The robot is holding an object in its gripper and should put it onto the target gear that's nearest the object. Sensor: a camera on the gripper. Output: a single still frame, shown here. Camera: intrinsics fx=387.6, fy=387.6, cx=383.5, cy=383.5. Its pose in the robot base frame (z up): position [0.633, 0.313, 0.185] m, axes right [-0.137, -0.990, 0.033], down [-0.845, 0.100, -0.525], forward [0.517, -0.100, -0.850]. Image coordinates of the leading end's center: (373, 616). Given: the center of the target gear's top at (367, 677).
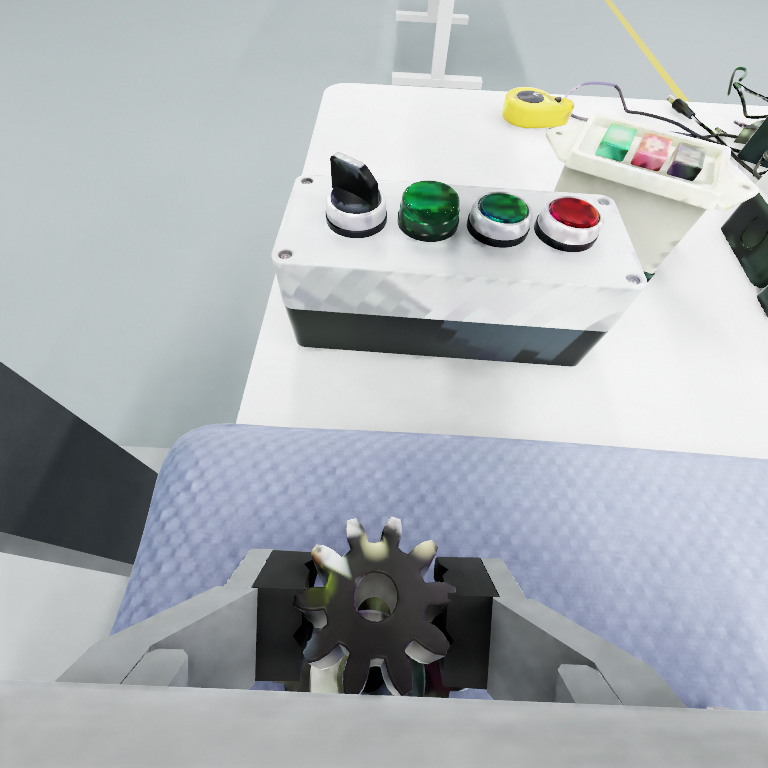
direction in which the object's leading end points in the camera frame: [-0.03, 0.62, 0.78]
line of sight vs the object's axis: 8 degrees
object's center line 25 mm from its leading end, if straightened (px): (375, 614)
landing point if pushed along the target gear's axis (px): (373, 617)
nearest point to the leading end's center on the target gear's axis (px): (367, 682)
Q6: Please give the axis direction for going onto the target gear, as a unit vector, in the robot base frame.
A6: [0.00, 0.00, -1.00]
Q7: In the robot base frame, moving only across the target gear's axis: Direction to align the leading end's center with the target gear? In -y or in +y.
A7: +y
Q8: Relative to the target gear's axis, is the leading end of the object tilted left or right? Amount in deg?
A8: 0 degrees
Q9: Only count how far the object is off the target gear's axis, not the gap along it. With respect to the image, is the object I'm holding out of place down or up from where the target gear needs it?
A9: up
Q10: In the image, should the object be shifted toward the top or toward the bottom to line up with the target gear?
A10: Toward the bottom
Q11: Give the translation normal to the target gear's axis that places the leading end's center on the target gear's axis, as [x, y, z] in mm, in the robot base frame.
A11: [-11.9, 2.8, 0.0]
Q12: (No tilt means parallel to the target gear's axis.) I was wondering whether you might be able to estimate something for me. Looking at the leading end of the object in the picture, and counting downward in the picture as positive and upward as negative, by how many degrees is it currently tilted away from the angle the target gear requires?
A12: +7°
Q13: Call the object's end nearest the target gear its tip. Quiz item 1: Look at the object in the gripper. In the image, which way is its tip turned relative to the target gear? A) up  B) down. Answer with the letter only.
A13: B
